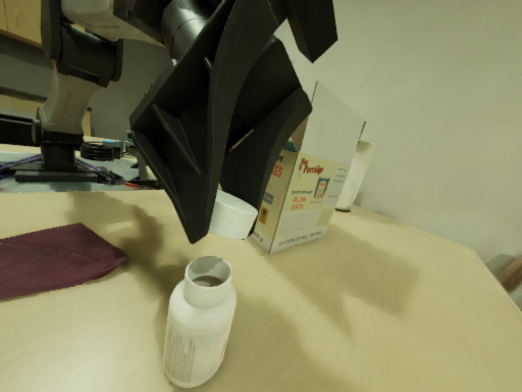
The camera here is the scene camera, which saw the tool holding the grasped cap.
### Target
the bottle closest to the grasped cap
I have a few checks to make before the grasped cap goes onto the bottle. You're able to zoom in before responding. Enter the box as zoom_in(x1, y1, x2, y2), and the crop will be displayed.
zoom_in(130, 170, 280, 320)
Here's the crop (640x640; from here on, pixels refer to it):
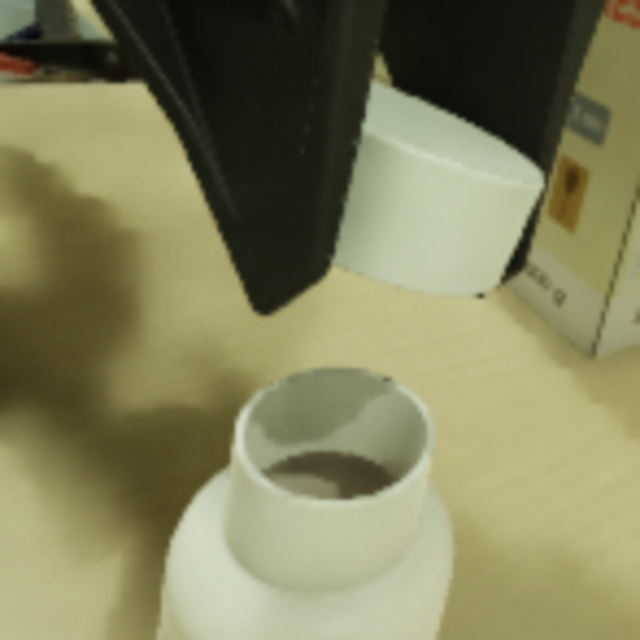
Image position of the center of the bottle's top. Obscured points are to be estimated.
(339, 428)
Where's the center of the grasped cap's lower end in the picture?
(373, 224)
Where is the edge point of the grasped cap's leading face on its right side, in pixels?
(498, 272)
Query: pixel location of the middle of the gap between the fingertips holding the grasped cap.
(419, 288)
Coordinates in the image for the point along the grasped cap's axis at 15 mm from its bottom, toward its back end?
(411, 139)
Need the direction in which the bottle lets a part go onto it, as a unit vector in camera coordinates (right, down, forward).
[-0.23, 0.94, 0.27]
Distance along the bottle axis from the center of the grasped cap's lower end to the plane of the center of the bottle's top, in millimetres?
40 mm
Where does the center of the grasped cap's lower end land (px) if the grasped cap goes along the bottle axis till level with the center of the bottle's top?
(336, 428)
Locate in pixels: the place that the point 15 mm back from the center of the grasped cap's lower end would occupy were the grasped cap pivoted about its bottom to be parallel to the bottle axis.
(388, 137)
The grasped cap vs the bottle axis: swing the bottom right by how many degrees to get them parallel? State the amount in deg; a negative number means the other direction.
13
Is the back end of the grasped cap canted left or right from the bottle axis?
right
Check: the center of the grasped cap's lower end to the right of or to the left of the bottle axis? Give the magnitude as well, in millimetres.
0 mm
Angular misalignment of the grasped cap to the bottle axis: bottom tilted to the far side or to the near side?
near side
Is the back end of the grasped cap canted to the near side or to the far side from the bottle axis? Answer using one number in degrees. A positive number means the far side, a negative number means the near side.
9
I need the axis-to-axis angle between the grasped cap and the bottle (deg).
16 degrees
